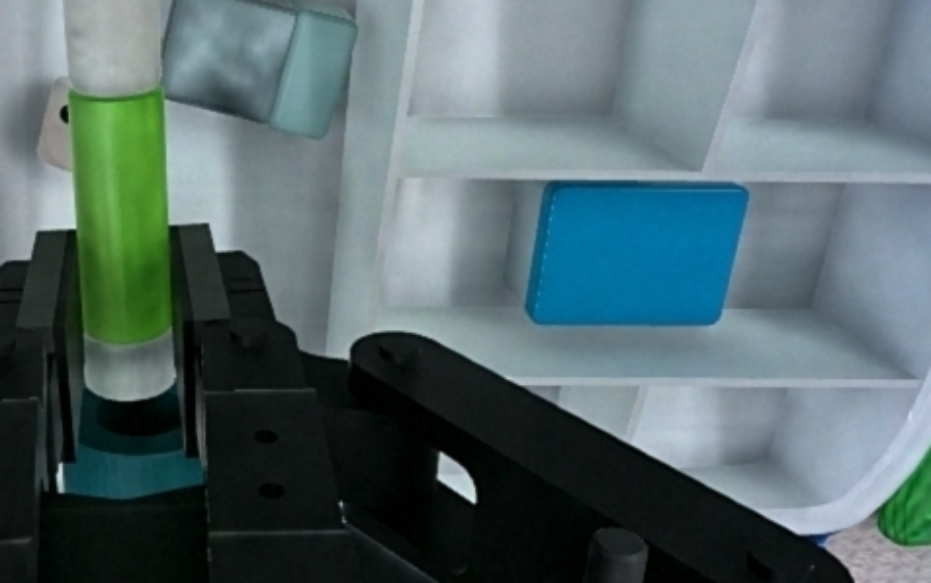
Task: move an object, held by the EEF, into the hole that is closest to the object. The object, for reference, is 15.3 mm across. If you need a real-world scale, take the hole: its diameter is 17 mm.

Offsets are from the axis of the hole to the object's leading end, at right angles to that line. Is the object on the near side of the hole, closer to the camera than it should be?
Yes
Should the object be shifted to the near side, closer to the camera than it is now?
No
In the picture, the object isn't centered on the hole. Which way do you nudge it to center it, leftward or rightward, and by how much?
Rightward, 1.9 mm
